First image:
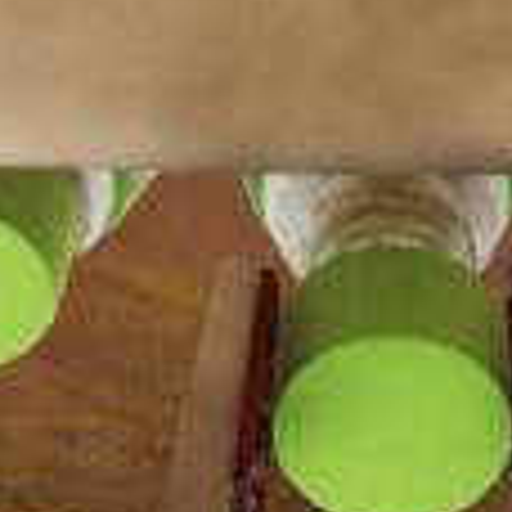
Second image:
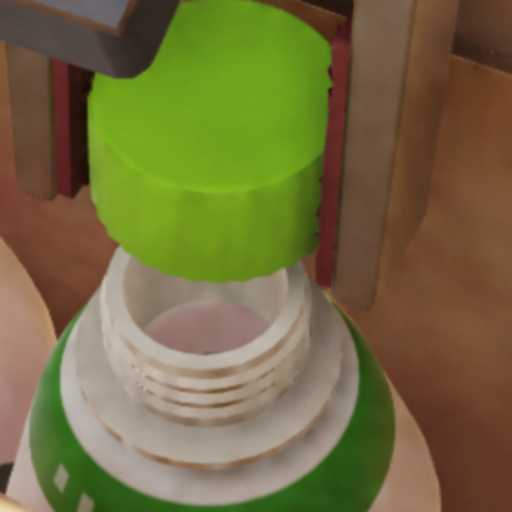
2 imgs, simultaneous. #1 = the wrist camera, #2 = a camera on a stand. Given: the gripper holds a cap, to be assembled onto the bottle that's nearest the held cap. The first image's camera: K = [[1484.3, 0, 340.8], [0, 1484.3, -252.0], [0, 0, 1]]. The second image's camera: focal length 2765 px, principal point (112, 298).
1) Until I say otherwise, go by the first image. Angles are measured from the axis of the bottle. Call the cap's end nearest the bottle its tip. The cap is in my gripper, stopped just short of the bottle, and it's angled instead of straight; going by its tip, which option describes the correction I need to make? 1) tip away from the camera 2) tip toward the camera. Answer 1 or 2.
2

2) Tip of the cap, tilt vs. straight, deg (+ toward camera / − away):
-3°

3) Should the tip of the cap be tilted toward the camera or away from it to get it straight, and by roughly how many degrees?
Toward the camera, 3°

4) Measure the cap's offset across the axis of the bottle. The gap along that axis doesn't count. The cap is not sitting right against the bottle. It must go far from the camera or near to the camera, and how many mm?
Far from the camera, by 5.7 mm.

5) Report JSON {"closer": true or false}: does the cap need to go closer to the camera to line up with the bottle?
{"closer": false}

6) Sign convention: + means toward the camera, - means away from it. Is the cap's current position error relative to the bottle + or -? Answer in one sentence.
The error is +.
